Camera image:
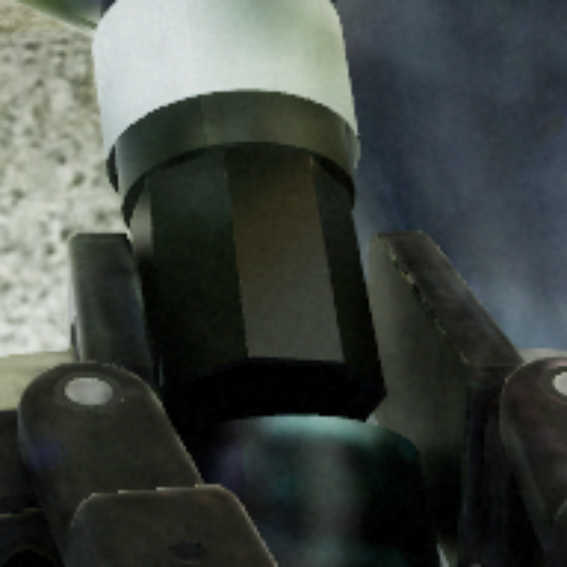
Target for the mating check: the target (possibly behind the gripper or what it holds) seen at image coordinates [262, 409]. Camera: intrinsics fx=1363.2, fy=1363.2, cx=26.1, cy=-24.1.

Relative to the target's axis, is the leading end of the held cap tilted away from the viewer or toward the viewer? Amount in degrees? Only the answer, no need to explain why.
toward, 1°
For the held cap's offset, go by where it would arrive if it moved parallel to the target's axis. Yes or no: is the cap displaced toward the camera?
No
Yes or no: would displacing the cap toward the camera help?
Yes
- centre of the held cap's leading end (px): (274, 470)
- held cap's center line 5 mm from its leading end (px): (279, 518)
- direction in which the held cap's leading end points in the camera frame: [0.00, -0.77, 0.64]
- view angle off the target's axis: 67°
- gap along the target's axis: 4.6 mm
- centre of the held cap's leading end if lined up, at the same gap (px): (267, 450)
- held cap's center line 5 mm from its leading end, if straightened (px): (280, 518)
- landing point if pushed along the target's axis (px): (269, 429)
